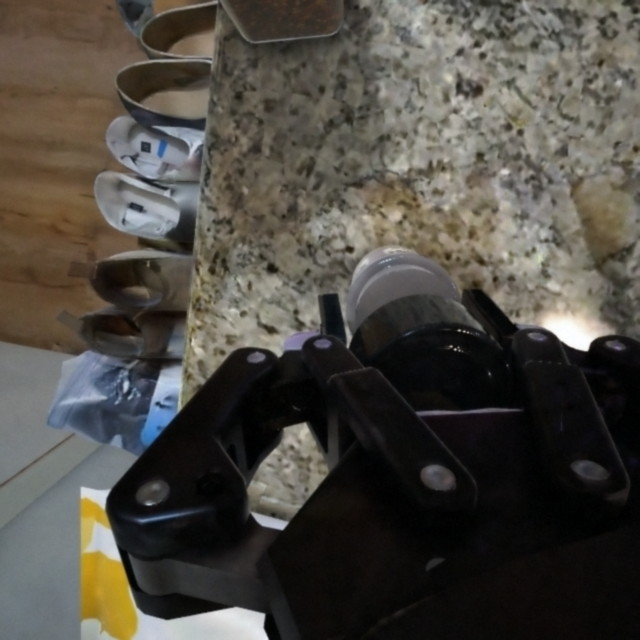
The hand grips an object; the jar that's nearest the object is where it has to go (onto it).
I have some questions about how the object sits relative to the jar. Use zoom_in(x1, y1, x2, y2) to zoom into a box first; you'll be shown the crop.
zoom_in(300, 240, 580, 520)
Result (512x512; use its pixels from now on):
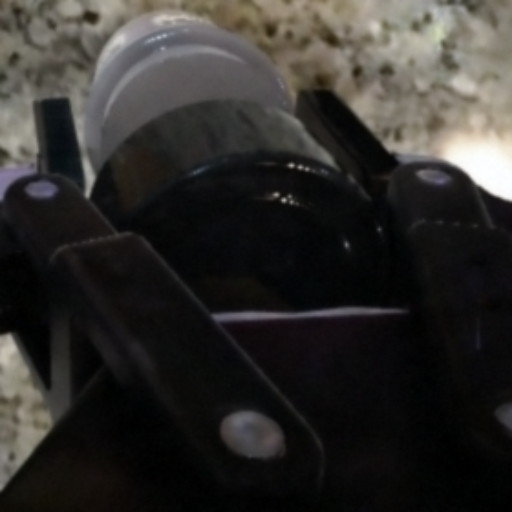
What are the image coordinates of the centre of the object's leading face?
(212, 218)
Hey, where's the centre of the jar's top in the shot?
(196, 148)
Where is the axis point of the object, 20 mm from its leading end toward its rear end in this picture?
(244, 283)
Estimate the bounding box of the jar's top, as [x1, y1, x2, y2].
[100, 52, 295, 241]
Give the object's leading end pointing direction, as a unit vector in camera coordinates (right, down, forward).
[-0.05, -0.41, 0.91]
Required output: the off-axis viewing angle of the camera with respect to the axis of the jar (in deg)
13°
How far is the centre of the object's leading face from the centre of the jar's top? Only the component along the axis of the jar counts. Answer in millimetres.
Can't tell exactly when looking along the axis: about 15 to 33 mm. A look from the side would help.
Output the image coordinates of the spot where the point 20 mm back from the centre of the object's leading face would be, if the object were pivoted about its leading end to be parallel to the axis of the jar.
(227, 256)
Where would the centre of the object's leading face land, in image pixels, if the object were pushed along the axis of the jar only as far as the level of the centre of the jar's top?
(199, 184)
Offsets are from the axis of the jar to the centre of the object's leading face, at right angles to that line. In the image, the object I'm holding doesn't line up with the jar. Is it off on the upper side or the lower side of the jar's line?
lower
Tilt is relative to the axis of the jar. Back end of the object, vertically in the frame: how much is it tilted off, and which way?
13°, down
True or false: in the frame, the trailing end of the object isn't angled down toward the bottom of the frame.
False
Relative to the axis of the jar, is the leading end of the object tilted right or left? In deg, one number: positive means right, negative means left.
-8
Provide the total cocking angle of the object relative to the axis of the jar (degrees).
15°
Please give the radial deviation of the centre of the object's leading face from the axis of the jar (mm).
7.3 mm
